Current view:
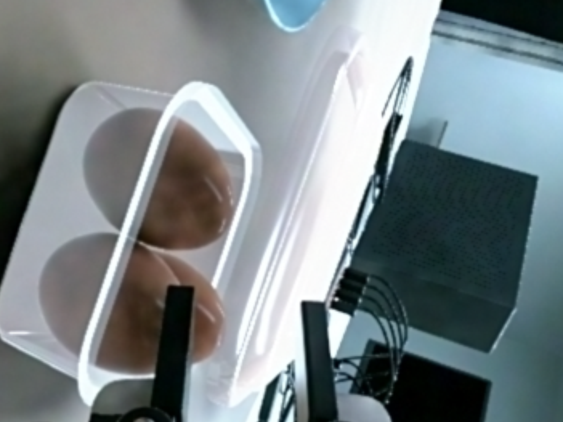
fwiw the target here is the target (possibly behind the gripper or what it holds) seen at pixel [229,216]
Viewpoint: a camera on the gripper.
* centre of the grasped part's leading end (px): (295, 226)
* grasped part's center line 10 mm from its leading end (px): (326, 237)
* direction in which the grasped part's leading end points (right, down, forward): [-0.92, -0.35, 0.17]
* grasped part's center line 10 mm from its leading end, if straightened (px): (327, 236)
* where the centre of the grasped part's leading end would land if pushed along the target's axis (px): (230, 205)
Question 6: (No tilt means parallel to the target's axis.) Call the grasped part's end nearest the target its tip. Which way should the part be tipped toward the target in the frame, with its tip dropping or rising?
dropping
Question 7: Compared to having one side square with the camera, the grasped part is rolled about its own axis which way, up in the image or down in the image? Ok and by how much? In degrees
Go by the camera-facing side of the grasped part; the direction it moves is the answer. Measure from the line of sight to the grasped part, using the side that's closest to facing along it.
0°
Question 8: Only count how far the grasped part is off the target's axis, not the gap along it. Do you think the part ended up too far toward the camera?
Yes
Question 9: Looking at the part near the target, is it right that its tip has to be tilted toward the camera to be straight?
No
